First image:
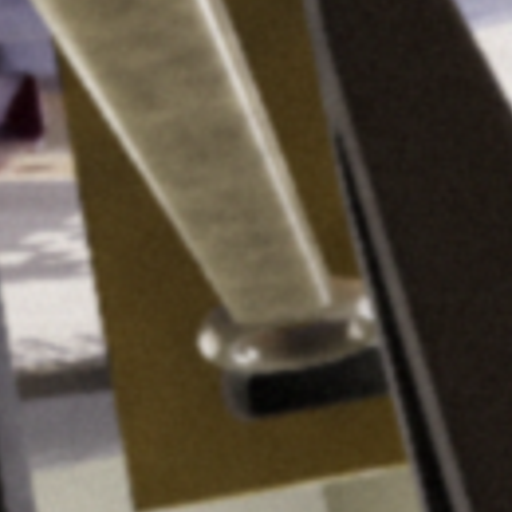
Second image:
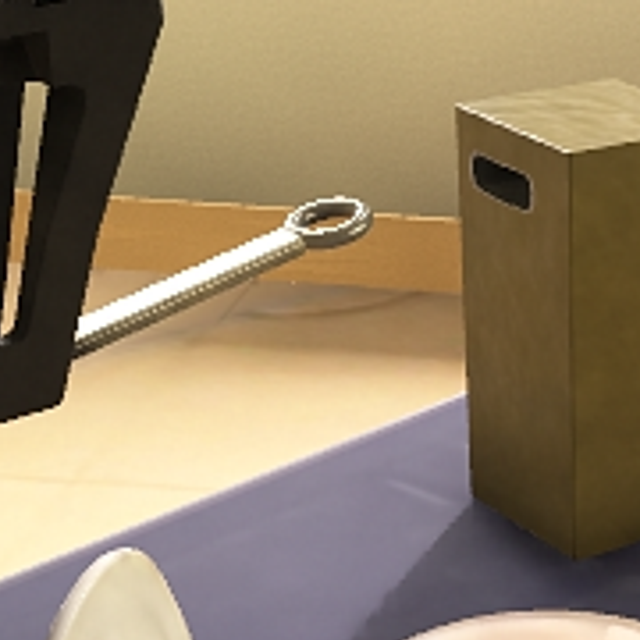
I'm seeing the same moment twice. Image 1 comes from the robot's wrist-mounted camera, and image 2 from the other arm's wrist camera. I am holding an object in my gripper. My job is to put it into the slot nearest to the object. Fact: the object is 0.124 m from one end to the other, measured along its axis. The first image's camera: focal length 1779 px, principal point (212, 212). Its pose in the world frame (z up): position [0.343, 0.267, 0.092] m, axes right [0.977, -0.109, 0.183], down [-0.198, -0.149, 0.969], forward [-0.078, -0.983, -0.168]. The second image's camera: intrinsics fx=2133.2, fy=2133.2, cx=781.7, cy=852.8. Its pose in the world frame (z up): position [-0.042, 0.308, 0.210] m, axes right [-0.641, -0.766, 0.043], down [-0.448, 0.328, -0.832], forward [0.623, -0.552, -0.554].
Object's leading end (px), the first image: (308, 352)
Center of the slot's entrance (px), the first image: (323, 371)
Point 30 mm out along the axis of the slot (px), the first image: (308, 352)
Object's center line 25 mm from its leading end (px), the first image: (268, 274)
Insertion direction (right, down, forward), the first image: [0.11, 0.15, 0.98]
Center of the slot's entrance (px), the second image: (501, 183)
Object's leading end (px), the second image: (366, 207)
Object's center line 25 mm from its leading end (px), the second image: (260, 254)
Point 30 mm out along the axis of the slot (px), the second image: (376, 206)
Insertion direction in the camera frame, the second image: [0.77, -0.33, 0.55]
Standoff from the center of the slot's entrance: 32 mm
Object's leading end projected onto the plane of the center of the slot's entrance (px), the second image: (501, 182)
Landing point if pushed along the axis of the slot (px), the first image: (324, 372)
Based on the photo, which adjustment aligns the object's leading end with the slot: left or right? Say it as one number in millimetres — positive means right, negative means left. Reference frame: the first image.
0
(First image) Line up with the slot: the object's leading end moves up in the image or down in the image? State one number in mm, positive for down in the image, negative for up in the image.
0
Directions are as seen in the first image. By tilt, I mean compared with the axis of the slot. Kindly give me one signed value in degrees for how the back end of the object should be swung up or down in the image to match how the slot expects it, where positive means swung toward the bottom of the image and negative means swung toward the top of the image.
+11°
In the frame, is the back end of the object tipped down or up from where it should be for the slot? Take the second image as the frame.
down
